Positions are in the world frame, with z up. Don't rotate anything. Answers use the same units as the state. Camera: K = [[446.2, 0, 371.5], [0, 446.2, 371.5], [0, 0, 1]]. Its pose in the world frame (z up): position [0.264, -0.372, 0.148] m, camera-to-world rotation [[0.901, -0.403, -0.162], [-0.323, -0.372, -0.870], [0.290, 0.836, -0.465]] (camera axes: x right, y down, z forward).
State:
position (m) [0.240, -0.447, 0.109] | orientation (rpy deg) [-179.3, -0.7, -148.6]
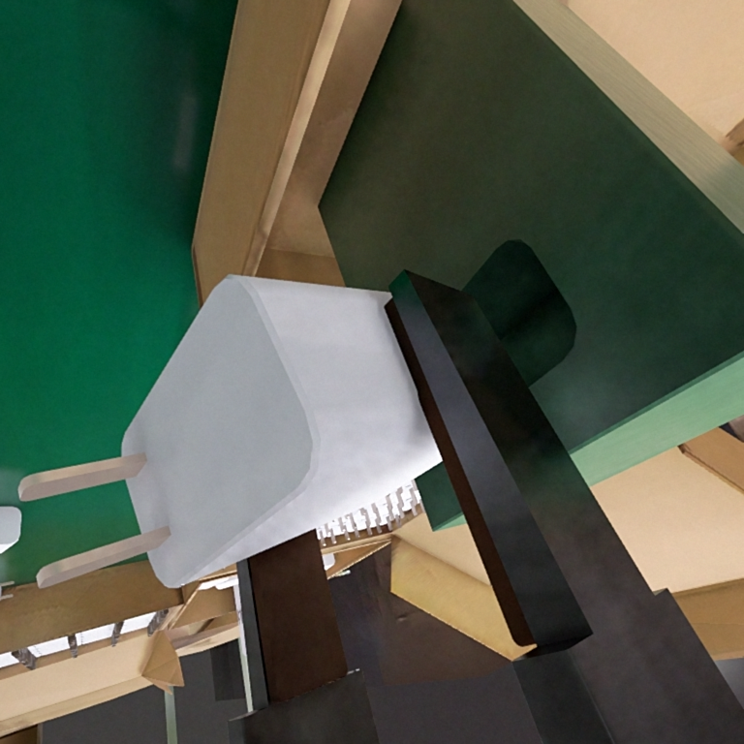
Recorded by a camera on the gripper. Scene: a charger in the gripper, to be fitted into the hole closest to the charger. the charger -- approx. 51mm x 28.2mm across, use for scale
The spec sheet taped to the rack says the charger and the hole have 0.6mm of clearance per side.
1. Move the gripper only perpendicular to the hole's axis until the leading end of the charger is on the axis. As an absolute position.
[0.248, -0.440, 0.102]
